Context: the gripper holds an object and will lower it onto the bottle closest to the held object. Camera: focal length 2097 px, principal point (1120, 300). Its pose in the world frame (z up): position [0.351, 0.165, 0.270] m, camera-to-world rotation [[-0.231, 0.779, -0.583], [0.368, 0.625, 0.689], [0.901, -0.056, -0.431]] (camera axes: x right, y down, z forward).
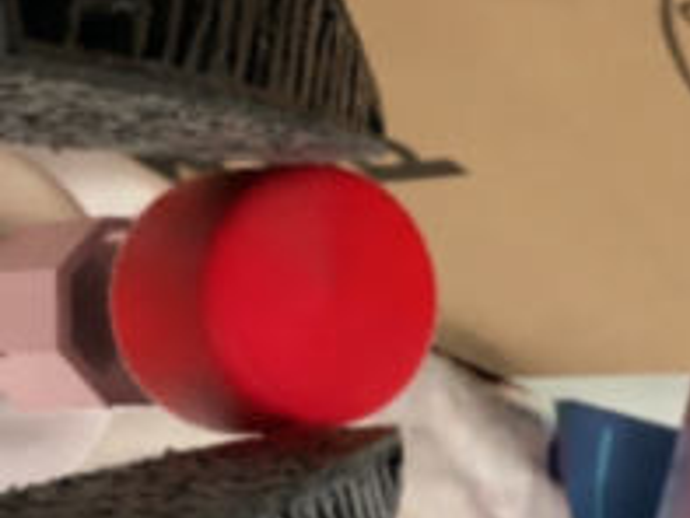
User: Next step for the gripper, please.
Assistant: Tilt the object's back end 10° to the far side, pivoting on its leading end. Then slide it straight on.
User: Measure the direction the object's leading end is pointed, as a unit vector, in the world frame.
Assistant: [-0.11, 0.13, -0.99]
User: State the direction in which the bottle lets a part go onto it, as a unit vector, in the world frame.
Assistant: [0.00, 0.00, -1.00]
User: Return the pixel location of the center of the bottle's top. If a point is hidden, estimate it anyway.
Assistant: (142, 311)
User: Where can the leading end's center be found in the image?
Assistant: (230, 303)
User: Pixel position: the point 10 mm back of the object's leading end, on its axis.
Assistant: (295, 297)
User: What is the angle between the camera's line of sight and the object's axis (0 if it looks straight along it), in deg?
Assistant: 32
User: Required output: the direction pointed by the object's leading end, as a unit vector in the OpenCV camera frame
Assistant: [-0.82, 0.05, 0.57]
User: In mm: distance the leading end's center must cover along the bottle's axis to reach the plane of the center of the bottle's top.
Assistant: 11.2 mm
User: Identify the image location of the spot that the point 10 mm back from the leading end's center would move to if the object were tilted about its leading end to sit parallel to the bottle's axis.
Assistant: (311, 297)
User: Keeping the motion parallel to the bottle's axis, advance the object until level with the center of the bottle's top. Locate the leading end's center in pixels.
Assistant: (144, 309)
